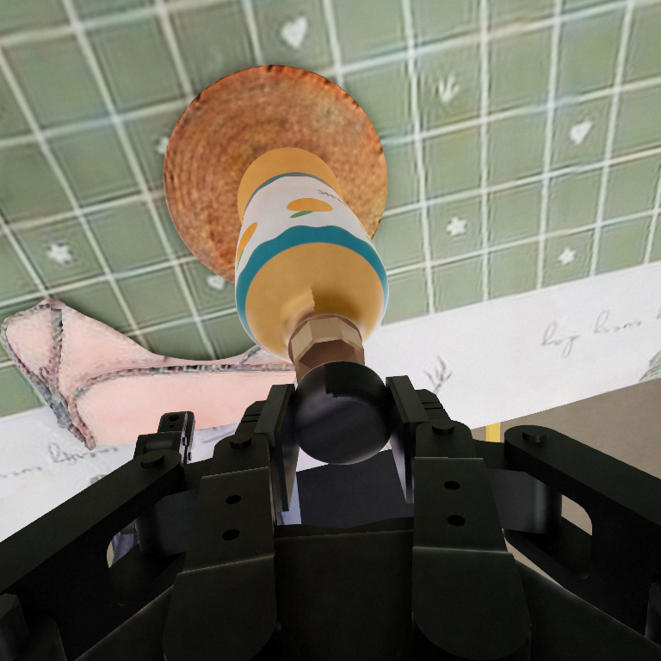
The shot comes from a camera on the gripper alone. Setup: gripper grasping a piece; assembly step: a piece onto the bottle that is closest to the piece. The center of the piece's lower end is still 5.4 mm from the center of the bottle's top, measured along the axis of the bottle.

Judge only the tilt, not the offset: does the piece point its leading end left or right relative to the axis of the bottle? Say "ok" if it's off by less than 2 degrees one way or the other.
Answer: Right
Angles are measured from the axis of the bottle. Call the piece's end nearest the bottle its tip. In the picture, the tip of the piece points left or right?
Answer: right
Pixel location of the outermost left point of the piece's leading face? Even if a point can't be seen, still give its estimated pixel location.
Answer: (296, 402)
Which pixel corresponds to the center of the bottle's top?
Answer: (330, 367)
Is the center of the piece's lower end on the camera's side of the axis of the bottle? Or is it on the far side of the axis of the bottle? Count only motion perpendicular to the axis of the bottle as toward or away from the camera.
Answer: Far side
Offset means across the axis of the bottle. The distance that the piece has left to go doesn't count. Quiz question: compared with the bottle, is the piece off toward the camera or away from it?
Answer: Away from it
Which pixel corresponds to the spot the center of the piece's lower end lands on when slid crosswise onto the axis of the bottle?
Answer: (332, 377)
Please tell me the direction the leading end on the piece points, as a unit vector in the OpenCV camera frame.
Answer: [-0.03, -0.52, 0.85]
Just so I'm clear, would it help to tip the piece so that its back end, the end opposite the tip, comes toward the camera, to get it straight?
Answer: No
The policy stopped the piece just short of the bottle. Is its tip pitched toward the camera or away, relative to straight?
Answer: Its tip is pitched away from the camera.
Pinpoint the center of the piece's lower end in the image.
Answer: (340, 394)
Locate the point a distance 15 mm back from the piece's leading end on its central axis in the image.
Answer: (342, 426)
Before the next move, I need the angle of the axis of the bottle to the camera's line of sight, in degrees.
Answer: 37.4 degrees
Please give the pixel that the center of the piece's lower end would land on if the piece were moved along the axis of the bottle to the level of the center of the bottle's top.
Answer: (337, 384)
